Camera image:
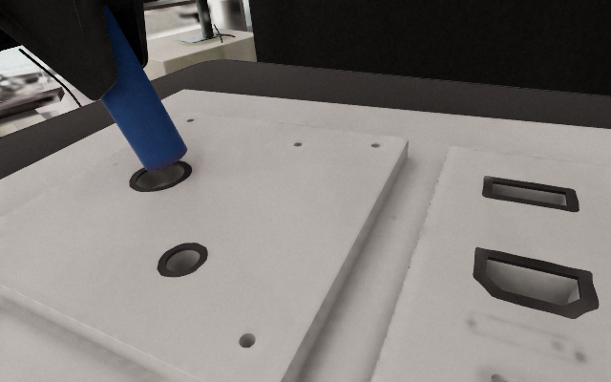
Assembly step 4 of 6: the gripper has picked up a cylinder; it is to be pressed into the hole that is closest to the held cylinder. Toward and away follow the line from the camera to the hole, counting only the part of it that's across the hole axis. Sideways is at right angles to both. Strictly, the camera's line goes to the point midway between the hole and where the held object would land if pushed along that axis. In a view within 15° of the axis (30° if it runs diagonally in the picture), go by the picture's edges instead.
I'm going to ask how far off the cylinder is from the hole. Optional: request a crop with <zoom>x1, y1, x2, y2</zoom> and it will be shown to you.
<zoom>90, 70, 250, 230</zoom>
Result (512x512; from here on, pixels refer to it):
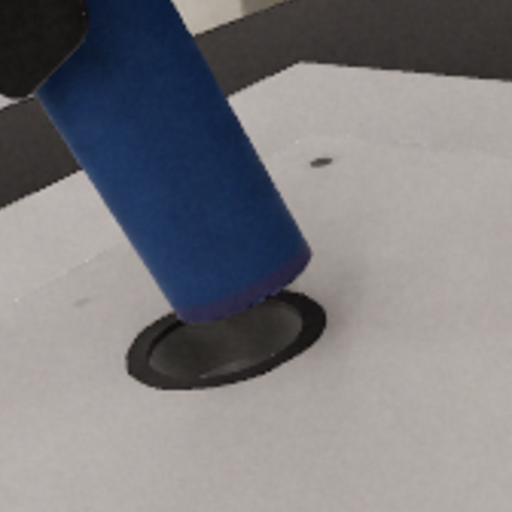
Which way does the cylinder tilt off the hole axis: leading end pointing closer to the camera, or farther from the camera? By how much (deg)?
8 degrees closer
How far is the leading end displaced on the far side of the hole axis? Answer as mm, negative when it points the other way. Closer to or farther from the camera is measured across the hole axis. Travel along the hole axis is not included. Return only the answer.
+0.3
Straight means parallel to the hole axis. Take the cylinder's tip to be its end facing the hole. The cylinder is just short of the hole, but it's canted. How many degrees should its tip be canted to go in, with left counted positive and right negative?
+12°
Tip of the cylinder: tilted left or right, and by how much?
Right by 12°
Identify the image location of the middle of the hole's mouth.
x=225, y=336
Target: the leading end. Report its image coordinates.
x=247, y=286
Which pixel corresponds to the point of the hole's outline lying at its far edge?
x=216, y=304
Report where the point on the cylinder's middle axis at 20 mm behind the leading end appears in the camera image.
x=150, y=123
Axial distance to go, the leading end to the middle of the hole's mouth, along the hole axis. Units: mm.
5.2 mm
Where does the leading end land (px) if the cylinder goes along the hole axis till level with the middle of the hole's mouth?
x=260, y=326
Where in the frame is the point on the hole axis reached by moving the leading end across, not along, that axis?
x=212, y=297
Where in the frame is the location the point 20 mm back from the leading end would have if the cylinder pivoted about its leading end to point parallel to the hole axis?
x=194, y=116
